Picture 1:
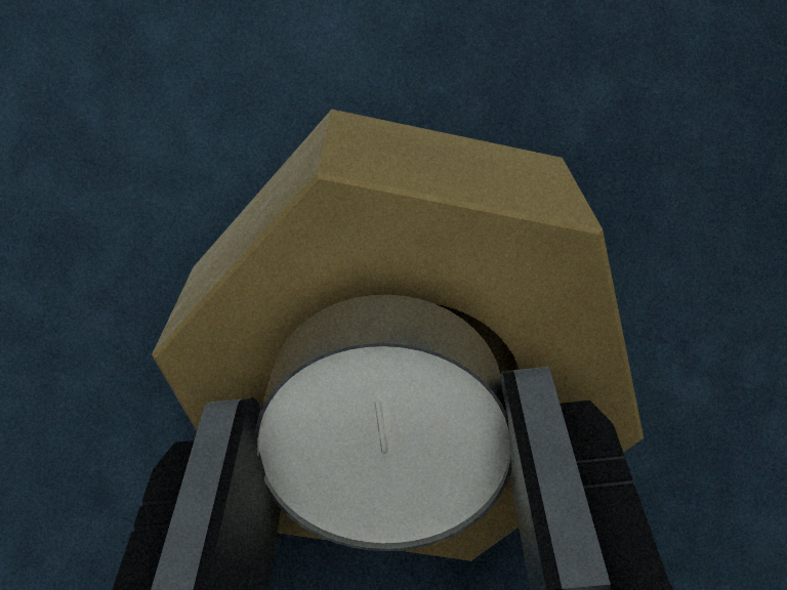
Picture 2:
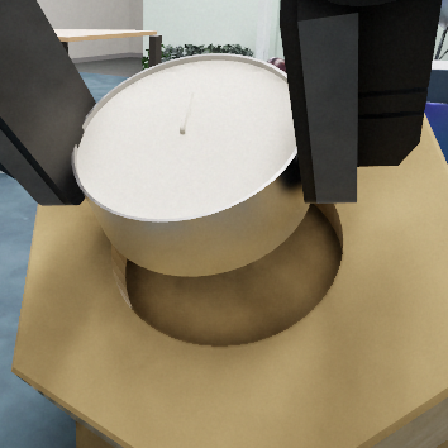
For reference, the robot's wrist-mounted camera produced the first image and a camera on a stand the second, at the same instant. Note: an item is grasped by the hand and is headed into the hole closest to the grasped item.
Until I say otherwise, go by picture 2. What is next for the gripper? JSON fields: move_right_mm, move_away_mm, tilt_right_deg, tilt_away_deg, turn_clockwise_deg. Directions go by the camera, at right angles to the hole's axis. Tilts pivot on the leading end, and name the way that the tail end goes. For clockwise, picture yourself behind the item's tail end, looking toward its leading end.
{"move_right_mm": 0.2, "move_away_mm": -7.0, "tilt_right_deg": -1, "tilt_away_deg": -4, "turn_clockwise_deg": 0}
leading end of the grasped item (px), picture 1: (386, 396)
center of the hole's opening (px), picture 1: (406, 400)
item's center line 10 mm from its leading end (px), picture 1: (384, 434)
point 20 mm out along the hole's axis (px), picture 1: (409, 483)
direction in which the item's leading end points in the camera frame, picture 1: [0.01, -0.45, 0.89]
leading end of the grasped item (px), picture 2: (199, 186)
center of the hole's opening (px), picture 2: (217, 236)
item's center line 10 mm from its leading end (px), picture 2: (187, 148)
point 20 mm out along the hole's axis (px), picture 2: (194, 168)
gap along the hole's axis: 6.5 mm
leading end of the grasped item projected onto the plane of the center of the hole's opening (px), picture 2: (206, 206)
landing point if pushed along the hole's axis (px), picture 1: (386, 372)

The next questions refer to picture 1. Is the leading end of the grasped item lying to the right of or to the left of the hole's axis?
left

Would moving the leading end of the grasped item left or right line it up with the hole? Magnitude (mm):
right, 3.5 mm
